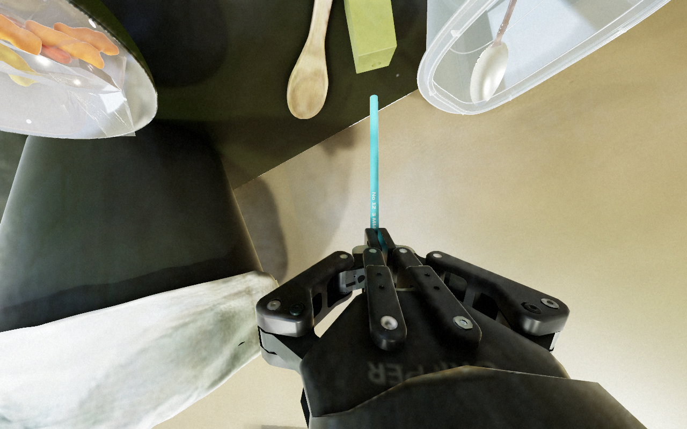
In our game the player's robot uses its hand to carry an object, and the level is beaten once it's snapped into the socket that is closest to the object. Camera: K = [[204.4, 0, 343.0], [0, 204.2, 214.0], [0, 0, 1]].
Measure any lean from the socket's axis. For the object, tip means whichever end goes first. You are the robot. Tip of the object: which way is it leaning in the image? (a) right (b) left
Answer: a
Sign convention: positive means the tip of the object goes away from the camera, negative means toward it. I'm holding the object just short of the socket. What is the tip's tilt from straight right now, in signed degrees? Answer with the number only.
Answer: 22
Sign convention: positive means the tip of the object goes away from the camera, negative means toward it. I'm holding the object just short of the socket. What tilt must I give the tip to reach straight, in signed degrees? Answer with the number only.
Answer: -22
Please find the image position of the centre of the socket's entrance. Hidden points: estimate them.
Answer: [376, 64]
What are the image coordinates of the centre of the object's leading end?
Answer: [373, 96]
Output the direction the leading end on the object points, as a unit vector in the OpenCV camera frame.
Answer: [0.01, -0.99, 0.11]
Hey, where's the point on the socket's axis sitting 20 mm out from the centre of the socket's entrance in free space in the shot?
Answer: [380, 89]
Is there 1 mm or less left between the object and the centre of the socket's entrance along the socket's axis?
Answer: No
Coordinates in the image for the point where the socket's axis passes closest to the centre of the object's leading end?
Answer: [381, 94]
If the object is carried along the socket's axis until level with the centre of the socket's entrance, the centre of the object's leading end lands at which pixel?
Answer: [368, 66]
